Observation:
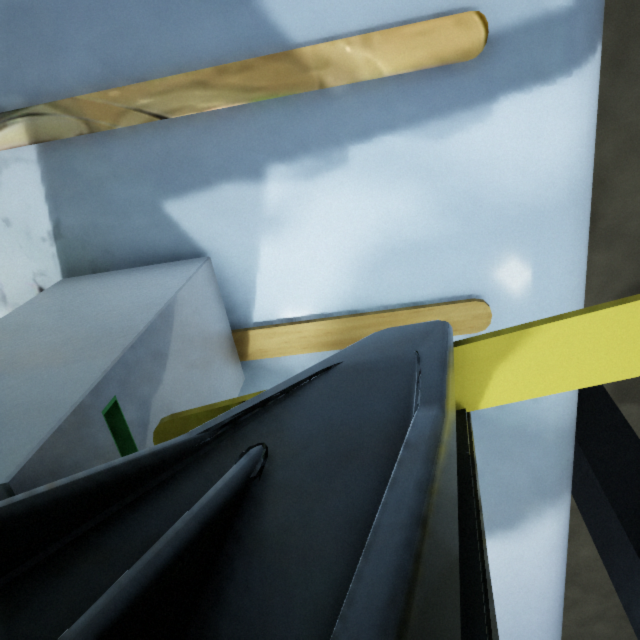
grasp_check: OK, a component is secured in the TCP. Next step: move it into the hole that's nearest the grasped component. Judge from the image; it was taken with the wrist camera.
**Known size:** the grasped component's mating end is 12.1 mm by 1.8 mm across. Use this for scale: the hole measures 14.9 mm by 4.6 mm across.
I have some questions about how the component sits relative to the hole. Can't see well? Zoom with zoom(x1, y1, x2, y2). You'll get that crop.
zoom(50, 410, 220, 580)
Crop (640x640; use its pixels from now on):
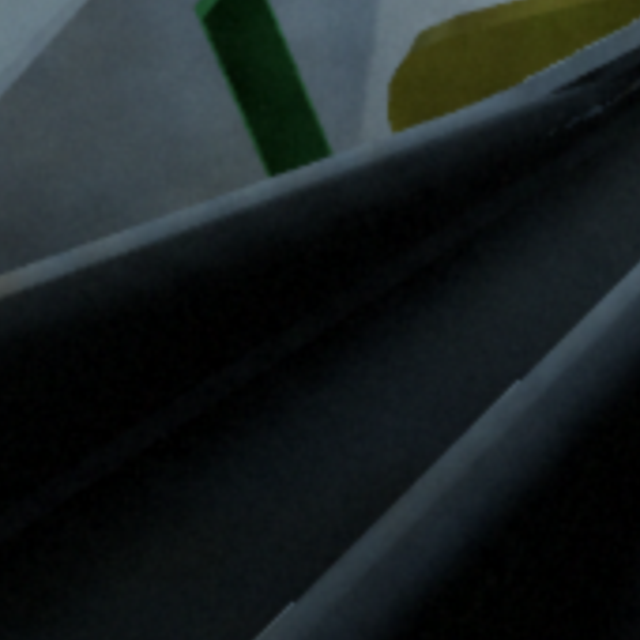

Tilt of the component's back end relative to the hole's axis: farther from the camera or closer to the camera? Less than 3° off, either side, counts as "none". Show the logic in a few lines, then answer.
Leading end at (408, 144)
10 mm back along its center line: (591, 102)
If it were straight, that would be at (600, 126)
The difference has a component of 6.0 px closer to the camera
At about 8.11 px/mm, that's 6.0 / 8.11 = 0.7 mm
Its back end leans asin(0.7 / 10) = 4° that way, so its leading end points farther from the camera
=> closer

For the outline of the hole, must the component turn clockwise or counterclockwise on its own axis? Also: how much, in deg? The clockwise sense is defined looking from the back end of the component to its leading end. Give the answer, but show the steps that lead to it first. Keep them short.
Across its leading end, its midline runs from (368, 77) to (446, 209)
Matched to the hole, that would run from (369, 76) to (446, 210)
So it's rolled about 1° counterclockwise
=> clockwise, 1°

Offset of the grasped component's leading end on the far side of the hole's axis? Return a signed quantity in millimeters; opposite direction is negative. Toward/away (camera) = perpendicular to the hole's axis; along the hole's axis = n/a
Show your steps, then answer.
Leading end at (408, 144), hole at (281, 118)
Gap along the axis ≈ 3.7 mm
Pushed straight in, it lands at (339, 151)
Its miss has a component of 57.2 px farther from the camera
Scale that way ≈ 11.14 px/mm
Offset = 57.2 / 11.14 = 5.1 mm
=> +5.1
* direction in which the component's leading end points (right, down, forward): [-0.95, 0.26, 0.20]
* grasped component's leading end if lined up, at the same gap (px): (354, 111)
